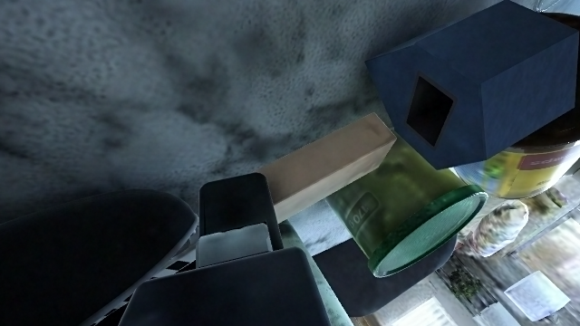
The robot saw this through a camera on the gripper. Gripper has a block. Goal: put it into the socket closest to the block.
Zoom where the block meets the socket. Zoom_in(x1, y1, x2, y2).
zoom_in(220, 50, 480, 310)
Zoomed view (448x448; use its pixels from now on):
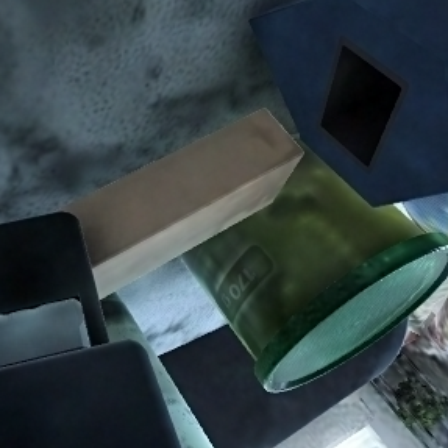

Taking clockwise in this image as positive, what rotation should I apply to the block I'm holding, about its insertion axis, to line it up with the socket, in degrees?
-11°

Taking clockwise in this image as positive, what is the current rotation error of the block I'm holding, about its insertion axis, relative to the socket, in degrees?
+11°

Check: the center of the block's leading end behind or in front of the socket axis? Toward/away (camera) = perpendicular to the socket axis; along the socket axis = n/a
behind

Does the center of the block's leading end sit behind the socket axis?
yes

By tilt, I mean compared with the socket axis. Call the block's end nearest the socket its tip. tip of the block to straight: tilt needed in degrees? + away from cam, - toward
-5°

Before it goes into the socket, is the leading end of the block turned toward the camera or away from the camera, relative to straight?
away

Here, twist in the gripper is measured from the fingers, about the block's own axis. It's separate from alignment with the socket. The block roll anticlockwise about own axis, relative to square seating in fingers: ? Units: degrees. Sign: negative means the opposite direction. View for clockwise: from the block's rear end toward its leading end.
-19

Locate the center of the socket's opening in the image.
[356, 109]

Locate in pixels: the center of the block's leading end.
[269, 157]

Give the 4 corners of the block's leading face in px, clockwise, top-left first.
[265, 105], [306, 151], [272, 203], [239, 162]

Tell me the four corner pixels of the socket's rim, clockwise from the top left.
[342, 44], [402, 88], [368, 167], [320, 125]

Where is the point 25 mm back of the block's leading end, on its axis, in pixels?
[185, 201]

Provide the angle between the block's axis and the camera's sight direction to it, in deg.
58

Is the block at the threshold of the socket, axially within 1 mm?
no

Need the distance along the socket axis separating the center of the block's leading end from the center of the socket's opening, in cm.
2.3

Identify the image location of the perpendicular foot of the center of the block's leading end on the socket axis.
[278, 150]

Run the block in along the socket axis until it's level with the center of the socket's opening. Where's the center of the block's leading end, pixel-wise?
[344, 117]
